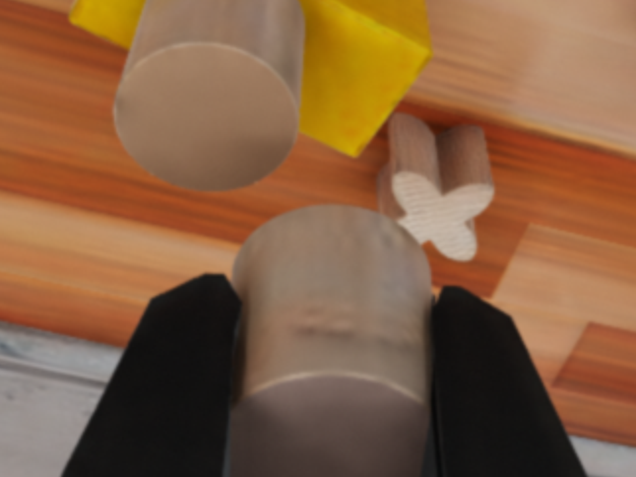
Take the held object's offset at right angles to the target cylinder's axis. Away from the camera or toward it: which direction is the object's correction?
Toward the camera.
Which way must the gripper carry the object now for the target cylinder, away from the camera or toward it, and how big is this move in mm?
Toward the camera, 11.7 mm.
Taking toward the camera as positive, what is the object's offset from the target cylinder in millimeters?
-11.7 mm
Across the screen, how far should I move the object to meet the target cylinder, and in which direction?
20.9 mm to the left
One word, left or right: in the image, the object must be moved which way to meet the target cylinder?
left
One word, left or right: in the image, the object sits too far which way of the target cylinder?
right
